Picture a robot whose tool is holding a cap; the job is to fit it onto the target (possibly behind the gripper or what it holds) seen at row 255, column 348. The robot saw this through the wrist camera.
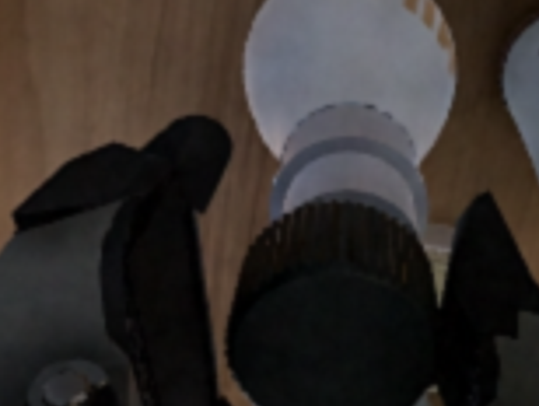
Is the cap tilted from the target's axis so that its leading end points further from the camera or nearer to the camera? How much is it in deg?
0.2° further
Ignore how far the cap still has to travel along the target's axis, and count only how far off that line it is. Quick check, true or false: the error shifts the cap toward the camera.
True
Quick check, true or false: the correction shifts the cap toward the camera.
False
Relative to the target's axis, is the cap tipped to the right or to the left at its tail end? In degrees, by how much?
0.0°
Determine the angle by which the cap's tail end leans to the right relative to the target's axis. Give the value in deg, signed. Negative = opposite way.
0.0
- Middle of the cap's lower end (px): (336, 287)
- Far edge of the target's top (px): (346, 316)
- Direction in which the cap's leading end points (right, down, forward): [0.05, -0.48, 0.87]
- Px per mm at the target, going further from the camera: 4.8
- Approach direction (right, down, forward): [0.05, -0.49, 0.87]
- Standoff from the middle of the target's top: 15.8 mm
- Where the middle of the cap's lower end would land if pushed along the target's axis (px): (338, 241)
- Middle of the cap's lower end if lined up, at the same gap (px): (347, 303)
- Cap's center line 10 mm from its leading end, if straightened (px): (335, 323)
